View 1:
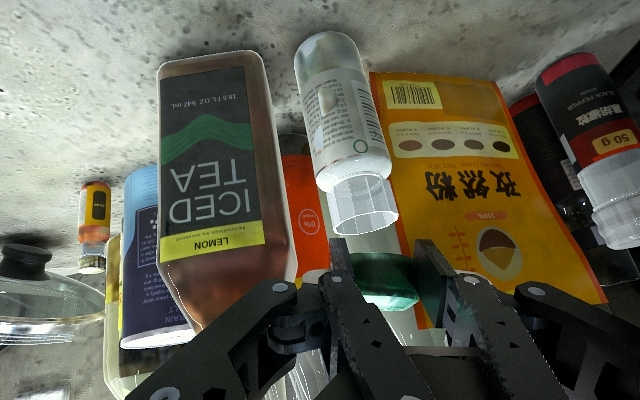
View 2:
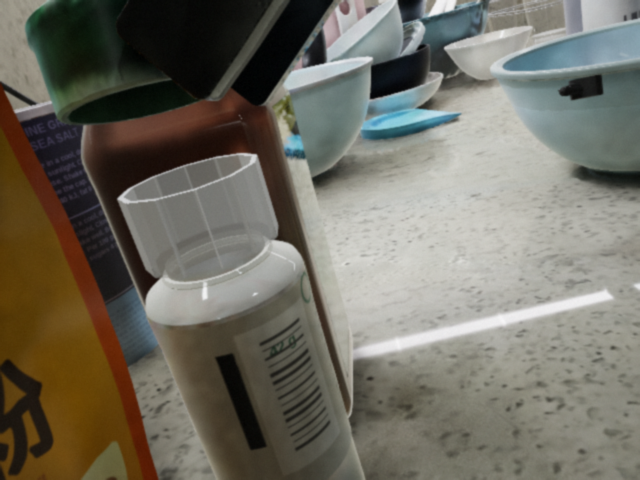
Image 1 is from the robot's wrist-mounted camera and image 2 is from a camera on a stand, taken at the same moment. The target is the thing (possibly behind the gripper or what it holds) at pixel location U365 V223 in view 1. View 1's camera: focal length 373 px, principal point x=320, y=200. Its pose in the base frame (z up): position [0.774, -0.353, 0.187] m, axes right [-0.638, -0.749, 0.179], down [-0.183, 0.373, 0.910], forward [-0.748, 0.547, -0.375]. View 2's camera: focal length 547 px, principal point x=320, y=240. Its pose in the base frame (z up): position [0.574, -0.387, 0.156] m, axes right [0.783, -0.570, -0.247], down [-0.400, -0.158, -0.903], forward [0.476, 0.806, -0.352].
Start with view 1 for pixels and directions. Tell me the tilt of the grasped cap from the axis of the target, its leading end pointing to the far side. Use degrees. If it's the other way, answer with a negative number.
-0.5
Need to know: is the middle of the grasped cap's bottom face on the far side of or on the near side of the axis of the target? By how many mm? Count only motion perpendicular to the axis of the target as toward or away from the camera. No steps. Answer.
2.7 mm to the far side
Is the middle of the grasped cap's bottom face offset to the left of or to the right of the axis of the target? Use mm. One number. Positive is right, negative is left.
0.1
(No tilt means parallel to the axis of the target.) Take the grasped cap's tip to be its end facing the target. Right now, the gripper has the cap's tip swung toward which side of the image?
Right
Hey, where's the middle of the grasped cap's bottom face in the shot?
x=374, y=260
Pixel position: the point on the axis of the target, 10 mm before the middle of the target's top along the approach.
x=370, y=242
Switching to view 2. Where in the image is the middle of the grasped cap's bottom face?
x=150, y=102
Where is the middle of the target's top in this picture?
x=189, y=176
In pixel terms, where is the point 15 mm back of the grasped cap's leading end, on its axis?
x=129, y=35
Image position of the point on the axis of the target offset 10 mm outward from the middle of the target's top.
x=174, y=134
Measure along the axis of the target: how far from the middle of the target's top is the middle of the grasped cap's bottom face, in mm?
18.2 mm
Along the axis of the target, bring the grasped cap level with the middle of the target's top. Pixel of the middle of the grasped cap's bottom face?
x=178, y=179
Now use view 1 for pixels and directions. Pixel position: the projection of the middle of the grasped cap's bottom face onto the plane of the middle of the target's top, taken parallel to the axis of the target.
x=366, y=225
